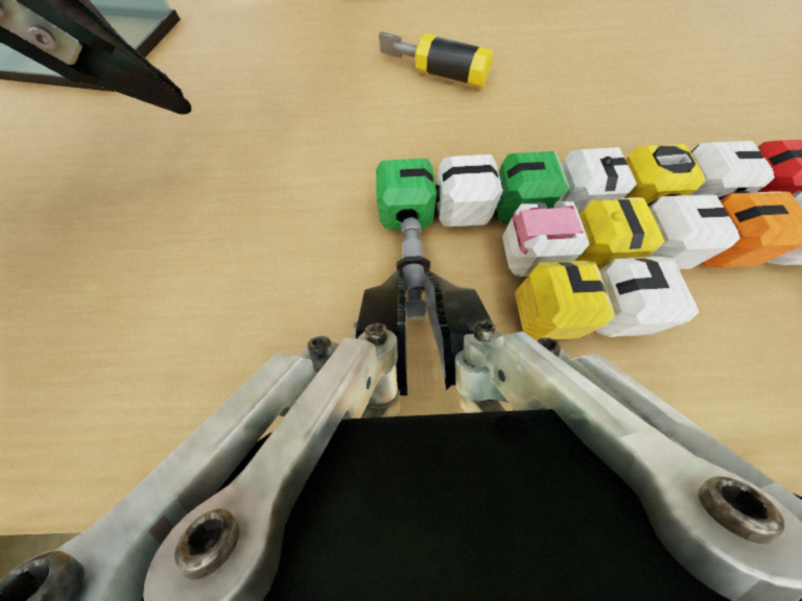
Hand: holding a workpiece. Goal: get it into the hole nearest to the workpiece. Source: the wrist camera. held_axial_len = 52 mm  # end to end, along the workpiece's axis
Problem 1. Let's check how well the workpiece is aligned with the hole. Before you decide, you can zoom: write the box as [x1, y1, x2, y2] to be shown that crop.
[350, 190, 460, 300]
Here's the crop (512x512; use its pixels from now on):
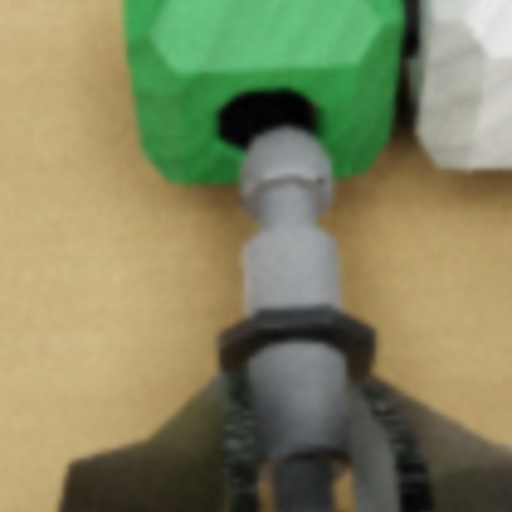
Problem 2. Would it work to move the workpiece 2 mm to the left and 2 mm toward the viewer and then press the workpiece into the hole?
Yes. It's already straight, so go ahead.
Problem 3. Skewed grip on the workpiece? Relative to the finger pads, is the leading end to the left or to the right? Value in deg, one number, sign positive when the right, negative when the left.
0
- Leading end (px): [284, 148]
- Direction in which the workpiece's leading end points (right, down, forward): [-0.03, -0.93, 0.38]
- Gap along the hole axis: 1 mm
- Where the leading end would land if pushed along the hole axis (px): [283, 138]
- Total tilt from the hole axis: 1 deg
